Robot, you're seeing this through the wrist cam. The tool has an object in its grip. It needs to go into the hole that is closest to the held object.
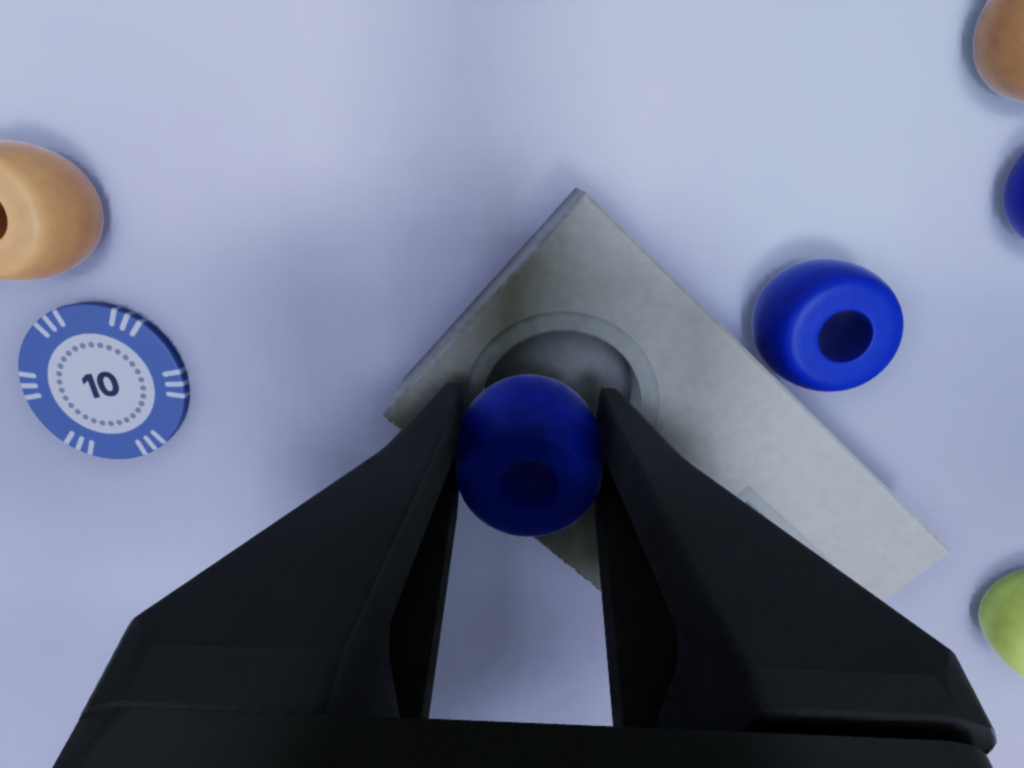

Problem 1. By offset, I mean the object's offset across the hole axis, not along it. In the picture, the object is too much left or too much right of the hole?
Too much left
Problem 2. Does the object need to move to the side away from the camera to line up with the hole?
No
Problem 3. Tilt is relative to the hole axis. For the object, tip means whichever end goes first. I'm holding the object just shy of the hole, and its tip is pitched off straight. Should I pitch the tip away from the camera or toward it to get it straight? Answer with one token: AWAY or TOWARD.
AWAY
